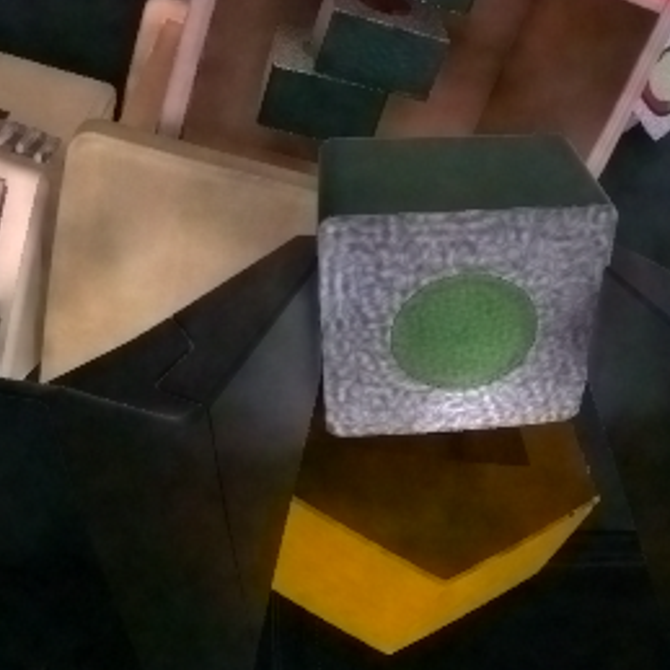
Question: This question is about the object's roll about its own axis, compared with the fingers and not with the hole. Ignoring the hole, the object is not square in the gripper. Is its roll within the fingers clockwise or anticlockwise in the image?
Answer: Anticlockwise
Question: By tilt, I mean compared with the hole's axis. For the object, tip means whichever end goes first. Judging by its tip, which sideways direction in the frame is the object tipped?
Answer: Right
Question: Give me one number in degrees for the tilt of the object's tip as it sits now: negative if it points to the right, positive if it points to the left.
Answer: -18°
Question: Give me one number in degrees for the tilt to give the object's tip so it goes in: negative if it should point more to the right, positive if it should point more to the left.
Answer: +18°
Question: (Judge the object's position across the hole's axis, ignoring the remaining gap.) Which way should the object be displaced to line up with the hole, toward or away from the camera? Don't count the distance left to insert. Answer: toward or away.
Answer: away
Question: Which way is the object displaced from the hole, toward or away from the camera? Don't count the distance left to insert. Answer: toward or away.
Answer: toward
